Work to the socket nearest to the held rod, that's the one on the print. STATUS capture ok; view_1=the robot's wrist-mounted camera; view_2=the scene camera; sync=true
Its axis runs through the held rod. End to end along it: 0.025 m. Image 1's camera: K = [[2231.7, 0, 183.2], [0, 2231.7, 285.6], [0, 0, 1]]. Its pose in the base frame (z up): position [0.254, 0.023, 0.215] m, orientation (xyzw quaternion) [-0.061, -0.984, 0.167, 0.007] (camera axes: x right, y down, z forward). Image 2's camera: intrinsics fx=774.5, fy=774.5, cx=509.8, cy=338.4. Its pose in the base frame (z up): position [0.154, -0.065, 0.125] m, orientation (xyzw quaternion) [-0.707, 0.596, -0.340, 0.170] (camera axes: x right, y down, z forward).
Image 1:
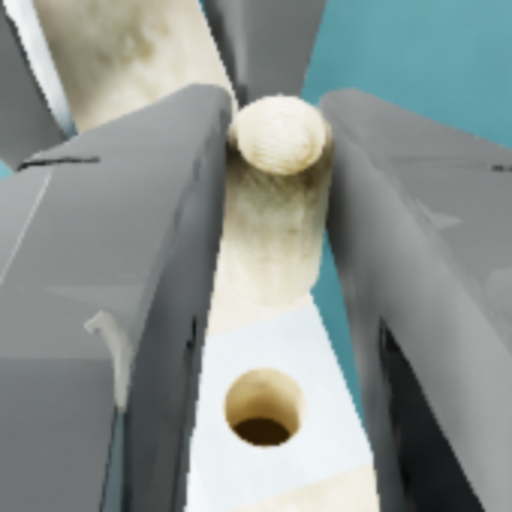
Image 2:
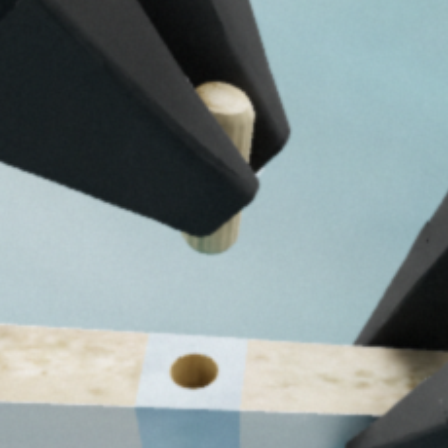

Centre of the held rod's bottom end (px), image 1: [270, 270]
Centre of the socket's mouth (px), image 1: [264, 407]
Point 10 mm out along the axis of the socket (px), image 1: [267, 377]
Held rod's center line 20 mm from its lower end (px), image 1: [278, 163]
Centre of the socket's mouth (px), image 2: [194, 371]
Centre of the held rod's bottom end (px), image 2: [209, 239]
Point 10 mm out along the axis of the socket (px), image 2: [193, 334]
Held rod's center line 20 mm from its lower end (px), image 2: [219, 129]
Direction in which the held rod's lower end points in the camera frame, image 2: [-0.34, 0.62, 0.71]
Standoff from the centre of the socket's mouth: 32 mm
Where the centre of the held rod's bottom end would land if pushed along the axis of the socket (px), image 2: [208, 373]
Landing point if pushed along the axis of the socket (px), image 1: [260, 383]
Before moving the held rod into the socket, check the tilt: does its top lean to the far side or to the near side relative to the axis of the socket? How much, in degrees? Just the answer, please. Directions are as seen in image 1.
Far side, 4°
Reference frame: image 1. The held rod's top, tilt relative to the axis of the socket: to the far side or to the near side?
Far side
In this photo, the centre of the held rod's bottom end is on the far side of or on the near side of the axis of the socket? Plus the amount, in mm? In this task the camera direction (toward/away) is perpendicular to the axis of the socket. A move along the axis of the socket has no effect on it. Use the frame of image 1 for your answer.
Far side, 2 mm
